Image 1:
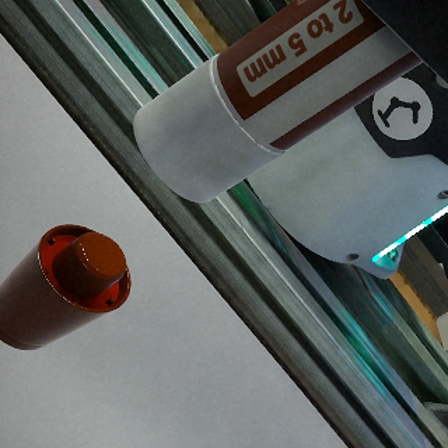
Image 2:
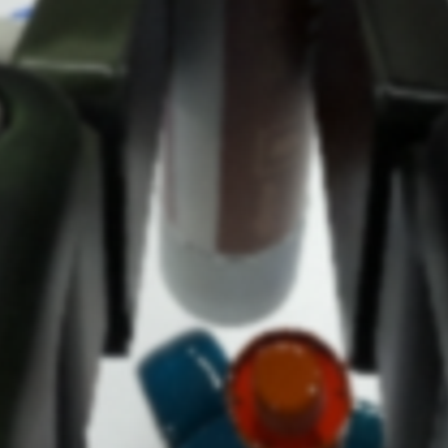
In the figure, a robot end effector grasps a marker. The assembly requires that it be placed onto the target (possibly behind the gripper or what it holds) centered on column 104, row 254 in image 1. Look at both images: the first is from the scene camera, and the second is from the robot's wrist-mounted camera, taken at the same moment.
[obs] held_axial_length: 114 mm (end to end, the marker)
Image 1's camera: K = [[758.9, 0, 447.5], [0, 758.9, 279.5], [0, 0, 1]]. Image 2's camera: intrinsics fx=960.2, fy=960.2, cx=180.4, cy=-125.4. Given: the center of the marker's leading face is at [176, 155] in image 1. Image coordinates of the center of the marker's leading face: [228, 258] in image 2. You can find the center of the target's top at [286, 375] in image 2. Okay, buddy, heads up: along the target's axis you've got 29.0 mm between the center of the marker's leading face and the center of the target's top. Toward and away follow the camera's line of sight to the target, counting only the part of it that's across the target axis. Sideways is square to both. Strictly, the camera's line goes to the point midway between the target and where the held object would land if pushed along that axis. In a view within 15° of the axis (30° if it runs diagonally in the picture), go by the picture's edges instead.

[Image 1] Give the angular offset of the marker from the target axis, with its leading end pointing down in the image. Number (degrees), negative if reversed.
-4
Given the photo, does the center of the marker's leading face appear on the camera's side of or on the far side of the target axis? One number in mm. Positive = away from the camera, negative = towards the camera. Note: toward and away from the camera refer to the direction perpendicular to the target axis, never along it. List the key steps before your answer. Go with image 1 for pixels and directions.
Image 1: leading end at [176, 155], target at [104, 254]
Image 2: leading end at [228, 258], target at [286, 375]
Let g be the gap along the axis, d the offset away from image 1's camera, and s the offset downward in image 1
s ≈ -5.4 mm
In image 1 it looks 18.9 mm out along the axis: 0.73 g + 0.69 d + 0.02 s = 18.9
In image 2 it looks -5.2 mm across the axis (right is positive): 0.88 d + 0.47 s = -5.2
Solving: g = 28.9 mm, d = -3.0 mm
So: -3.0
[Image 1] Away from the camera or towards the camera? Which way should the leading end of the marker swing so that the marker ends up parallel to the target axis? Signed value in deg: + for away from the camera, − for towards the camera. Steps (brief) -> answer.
If it were straight, the marker would be seen about 55° from end-on
It's seen about 61° from end-on
Its rear end leans 61 - 55 = 6° away from the camera, so its leading end points towards the camera
So: 6
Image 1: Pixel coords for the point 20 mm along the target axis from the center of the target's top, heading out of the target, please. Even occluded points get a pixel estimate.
[173, 201]
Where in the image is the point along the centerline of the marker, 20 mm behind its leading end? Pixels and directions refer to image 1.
[269, 92]
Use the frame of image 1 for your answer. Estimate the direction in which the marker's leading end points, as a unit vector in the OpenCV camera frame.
[-0.84, 0.45, 0.30]
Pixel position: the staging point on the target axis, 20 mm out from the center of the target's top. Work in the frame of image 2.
[277, 311]
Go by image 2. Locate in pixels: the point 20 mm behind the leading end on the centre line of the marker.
[233, 172]
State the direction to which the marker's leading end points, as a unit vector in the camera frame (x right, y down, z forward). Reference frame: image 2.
[0.00, 0.76, 0.65]
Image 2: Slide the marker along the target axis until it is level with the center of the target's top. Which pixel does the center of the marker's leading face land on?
[247, 356]
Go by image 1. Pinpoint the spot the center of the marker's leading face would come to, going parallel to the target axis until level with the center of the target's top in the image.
[73, 239]
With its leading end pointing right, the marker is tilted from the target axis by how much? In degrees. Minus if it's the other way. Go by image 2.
-7
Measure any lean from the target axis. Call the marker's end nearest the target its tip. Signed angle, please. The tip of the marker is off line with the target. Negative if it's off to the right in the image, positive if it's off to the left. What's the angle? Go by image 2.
7°
